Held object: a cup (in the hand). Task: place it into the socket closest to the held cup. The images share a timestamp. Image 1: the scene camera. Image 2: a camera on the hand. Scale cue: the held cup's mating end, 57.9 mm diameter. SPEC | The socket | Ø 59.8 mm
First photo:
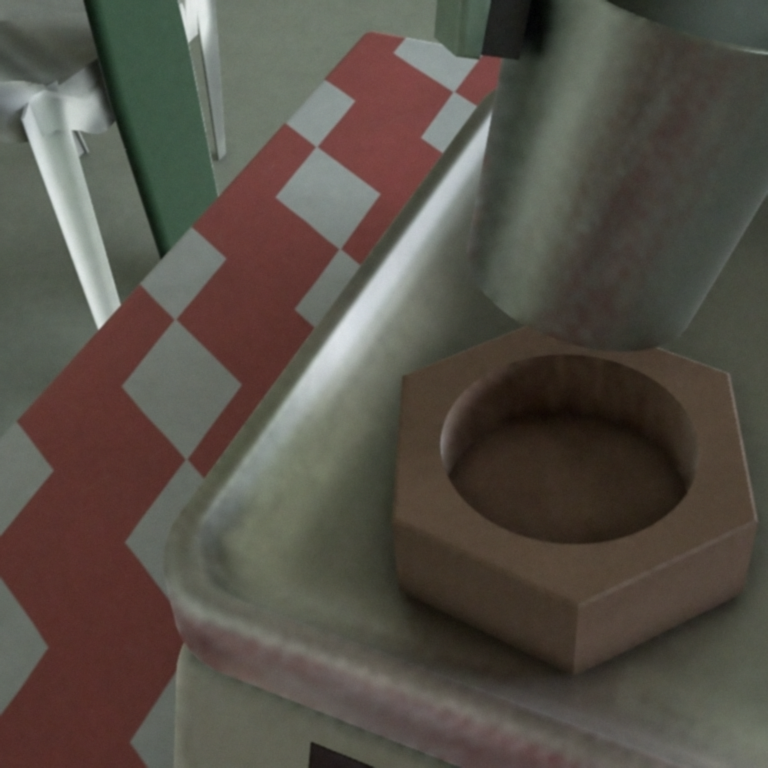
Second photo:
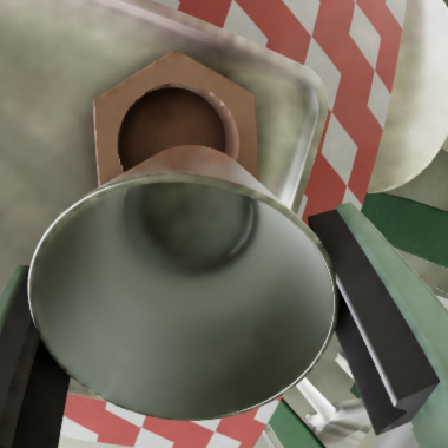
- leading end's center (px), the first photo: (579, 277)
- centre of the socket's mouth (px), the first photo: (568, 442)
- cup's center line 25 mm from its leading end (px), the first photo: (613, 186)
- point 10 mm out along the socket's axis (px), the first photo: (569, 413)
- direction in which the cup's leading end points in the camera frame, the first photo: [-0.20, 0.75, 0.63]
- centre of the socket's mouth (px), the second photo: (180, 145)
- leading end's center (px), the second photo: (191, 210)
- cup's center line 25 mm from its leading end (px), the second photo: (189, 235)
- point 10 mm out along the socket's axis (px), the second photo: (184, 146)
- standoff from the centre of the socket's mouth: 29.2 mm
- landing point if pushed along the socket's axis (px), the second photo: (178, 196)
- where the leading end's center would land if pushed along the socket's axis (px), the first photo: (574, 367)

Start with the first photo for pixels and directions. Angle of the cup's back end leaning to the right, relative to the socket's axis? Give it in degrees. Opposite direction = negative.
+14.6

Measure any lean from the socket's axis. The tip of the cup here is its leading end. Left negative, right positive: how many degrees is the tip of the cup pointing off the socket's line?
-14.6°

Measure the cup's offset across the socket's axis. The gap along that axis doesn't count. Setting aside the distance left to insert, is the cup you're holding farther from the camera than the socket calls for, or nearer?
Farther

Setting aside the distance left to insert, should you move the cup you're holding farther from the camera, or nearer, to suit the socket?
Nearer

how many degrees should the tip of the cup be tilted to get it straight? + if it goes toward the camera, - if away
-6.8°

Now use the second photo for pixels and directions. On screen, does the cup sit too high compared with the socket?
No
